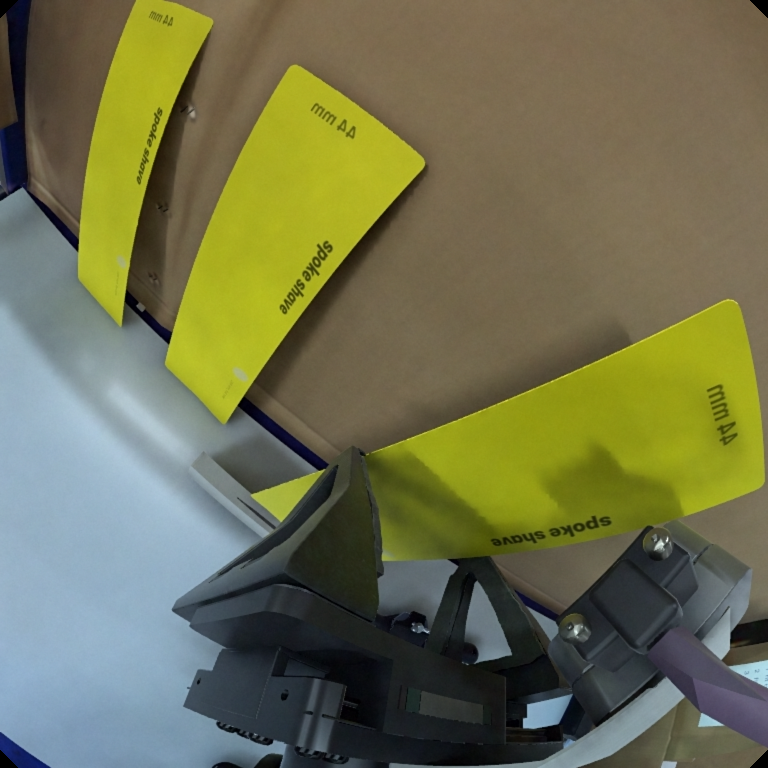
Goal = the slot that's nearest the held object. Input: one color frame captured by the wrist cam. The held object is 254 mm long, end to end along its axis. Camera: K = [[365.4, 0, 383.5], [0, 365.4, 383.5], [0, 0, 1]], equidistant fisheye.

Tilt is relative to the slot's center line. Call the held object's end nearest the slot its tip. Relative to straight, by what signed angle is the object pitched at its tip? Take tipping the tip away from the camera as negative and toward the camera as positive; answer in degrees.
+6°

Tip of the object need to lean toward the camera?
No

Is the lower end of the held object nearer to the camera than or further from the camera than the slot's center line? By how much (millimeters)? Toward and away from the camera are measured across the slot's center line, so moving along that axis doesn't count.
further, 4.2 mm

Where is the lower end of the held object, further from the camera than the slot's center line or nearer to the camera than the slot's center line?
further

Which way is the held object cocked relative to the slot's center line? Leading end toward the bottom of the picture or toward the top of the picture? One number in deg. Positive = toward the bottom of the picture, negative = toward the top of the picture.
0

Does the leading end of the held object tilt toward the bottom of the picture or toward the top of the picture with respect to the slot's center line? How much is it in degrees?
0°

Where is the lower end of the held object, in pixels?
x=290, y=530

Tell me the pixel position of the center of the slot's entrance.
x=277, y=530

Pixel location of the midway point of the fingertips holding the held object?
x=418, y=512

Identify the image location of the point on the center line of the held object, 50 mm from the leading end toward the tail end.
x=327, y=526

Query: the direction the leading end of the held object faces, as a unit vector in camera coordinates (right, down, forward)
[-0.63, 0.37, 0.69]

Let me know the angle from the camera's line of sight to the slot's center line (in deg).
17°

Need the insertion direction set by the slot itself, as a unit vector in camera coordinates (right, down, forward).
[-0.54, 0.37, 0.75]

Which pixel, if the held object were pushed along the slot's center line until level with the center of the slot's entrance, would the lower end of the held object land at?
x=283, y=530

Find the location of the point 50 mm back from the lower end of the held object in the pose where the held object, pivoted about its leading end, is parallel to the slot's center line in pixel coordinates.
x=318, y=528

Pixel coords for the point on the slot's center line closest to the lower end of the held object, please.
x=284, y=530
